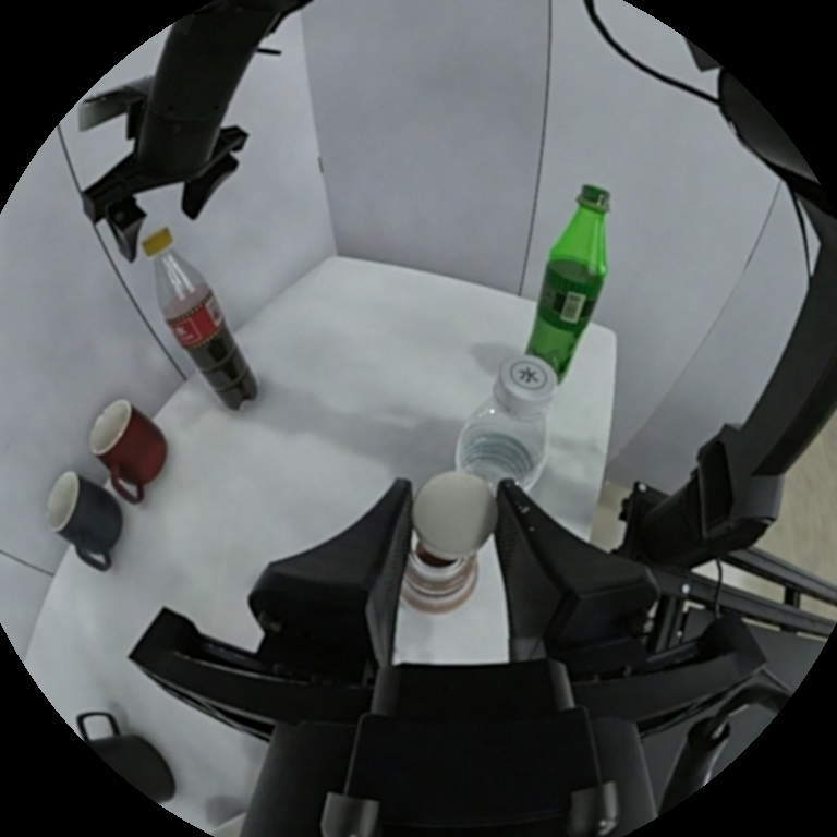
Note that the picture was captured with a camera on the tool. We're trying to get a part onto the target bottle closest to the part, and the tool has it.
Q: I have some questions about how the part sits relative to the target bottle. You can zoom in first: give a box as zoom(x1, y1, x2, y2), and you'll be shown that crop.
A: zoom(340, 440, 520, 620)
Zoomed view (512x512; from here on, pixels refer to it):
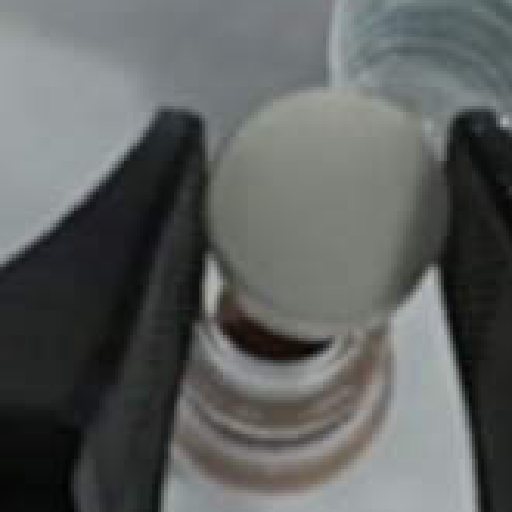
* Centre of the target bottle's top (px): (282,291)
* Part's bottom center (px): (322,228)
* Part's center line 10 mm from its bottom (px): (325,210)
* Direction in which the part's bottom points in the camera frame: [0.06, 0.53, 0.84]
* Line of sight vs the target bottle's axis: 13 deg
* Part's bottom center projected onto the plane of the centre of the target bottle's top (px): (321,233)
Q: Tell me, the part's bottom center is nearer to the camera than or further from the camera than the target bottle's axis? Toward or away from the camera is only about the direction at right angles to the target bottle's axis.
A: Further
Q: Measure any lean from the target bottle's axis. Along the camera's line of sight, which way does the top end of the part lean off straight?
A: Toward the camera
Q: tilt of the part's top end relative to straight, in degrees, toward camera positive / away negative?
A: +3°
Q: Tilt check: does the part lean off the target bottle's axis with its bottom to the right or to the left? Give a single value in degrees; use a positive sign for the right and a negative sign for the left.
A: 1
